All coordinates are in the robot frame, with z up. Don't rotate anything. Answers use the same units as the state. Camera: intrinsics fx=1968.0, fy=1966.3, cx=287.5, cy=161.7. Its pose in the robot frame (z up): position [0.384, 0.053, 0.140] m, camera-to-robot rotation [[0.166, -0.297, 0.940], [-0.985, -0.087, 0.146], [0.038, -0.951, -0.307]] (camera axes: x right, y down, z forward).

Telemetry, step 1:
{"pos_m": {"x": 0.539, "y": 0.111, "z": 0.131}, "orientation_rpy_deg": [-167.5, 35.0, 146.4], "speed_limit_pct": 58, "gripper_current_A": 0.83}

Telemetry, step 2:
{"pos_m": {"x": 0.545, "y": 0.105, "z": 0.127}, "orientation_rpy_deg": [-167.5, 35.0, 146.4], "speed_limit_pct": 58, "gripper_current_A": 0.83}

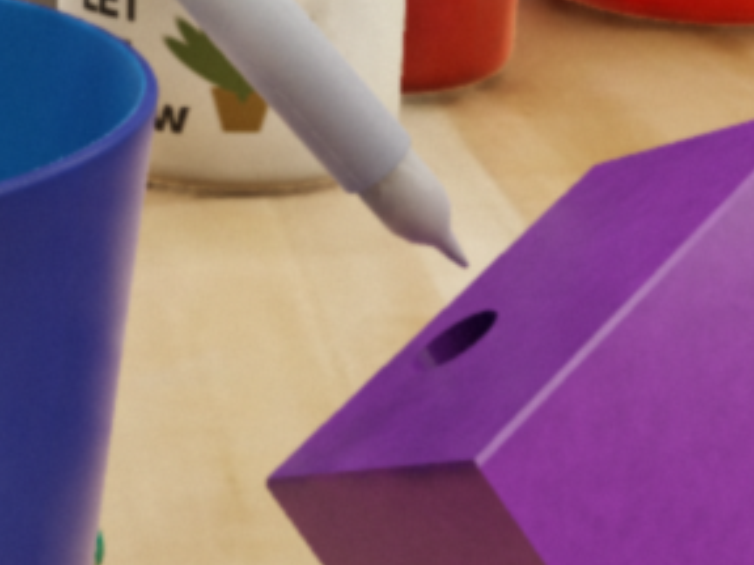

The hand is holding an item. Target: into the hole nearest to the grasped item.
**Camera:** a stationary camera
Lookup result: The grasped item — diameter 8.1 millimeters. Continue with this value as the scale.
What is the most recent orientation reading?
[-167.5, 35.0, 146.4]

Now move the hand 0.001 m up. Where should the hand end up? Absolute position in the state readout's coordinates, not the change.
{"x": 0.545, "y": 0.105, "z": 0.128}
